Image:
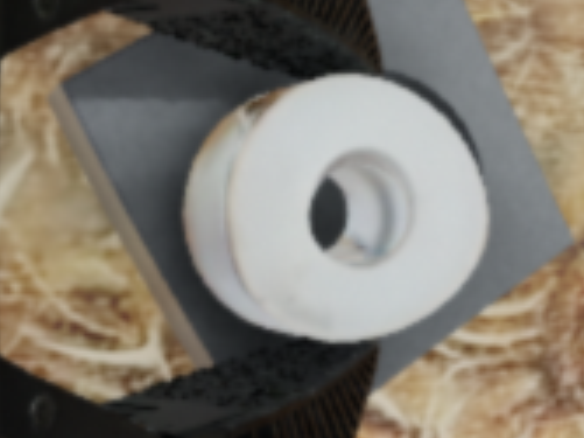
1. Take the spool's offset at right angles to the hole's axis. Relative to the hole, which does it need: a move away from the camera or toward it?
away
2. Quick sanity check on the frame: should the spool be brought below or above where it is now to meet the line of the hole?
Above
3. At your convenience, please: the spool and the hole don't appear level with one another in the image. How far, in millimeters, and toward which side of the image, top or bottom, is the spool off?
Toward the bottom, 5.4 mm
